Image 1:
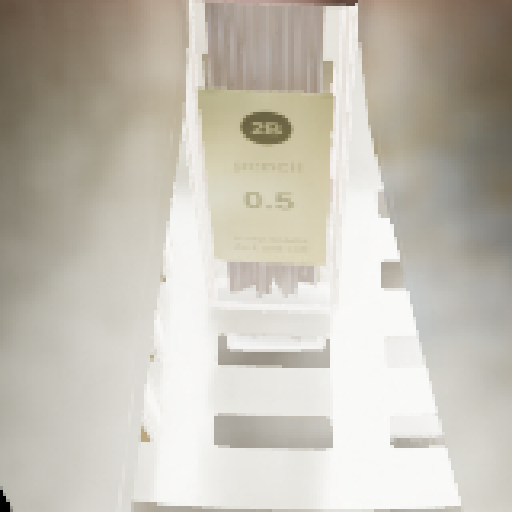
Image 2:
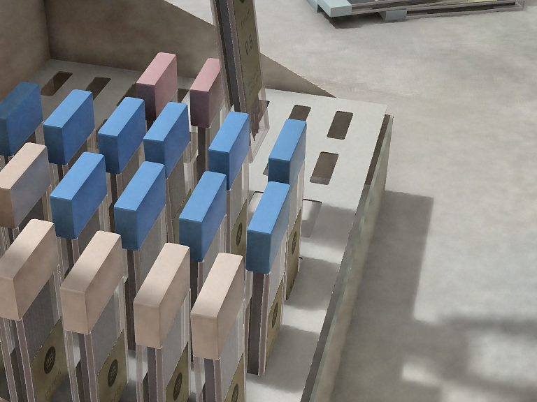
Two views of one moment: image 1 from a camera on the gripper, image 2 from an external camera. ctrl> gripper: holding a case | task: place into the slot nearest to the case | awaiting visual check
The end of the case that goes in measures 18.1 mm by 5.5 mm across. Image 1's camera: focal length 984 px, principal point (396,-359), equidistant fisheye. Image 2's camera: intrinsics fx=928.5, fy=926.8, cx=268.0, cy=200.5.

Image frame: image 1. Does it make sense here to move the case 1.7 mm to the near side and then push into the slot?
No. Tilt the case's upper end 7.2° to the near side, pivoting on its bottom. Then make that move, and push it straight in.
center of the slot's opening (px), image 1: (273,351)
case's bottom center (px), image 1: (273,297)
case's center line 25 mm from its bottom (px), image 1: (269,203)
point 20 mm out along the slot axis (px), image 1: (272,309)
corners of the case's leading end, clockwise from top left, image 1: (210,277), (338,282), (338,315), (207,310)
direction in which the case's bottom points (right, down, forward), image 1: [-0.07, 0.92, 0.39]
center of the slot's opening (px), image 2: (256,209)
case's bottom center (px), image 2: (252,146)
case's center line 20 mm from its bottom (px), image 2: (243,78)
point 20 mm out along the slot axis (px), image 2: (258,148)
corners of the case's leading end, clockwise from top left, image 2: (251,128), (270,129), (252,164), (232,163)
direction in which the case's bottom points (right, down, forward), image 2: [0.10, 0.82, 0.56]
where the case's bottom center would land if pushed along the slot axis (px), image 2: (250,208)
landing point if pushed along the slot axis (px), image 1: (274,341)
